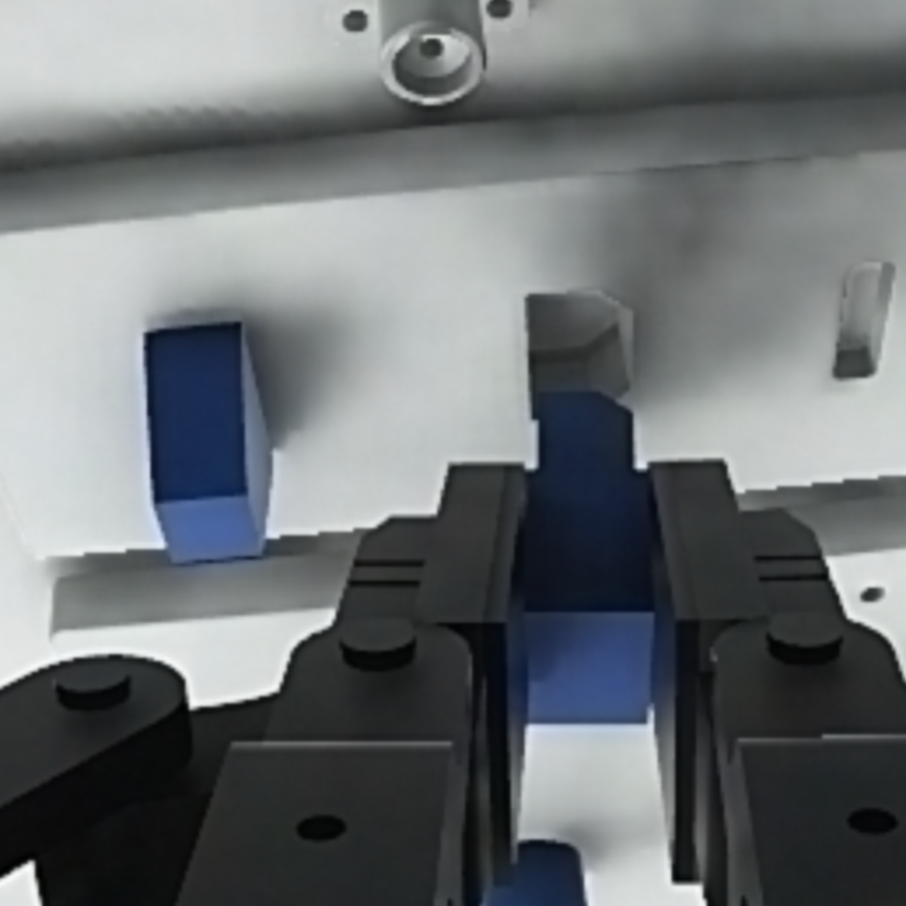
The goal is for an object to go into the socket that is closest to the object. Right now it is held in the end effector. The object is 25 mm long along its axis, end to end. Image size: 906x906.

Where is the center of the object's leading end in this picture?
[584, 446]

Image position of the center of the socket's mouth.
[579, 356]

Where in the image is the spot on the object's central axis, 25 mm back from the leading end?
[588, 668]

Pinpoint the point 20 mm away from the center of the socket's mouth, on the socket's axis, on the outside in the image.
[605, 519]

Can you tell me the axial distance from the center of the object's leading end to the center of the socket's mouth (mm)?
7.3 mm

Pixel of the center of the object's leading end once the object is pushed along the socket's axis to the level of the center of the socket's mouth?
[575, 390]

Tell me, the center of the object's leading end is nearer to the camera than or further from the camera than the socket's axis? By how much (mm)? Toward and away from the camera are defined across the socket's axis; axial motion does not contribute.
further, 5.1 mm

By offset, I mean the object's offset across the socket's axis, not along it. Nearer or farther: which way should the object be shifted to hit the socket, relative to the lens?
Nearer

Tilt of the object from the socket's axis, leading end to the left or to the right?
right

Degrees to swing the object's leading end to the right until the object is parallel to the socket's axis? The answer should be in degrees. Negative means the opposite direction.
-6

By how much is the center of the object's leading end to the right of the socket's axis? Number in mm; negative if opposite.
-0.9

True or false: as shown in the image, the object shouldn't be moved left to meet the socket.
True

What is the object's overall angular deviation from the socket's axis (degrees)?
6°
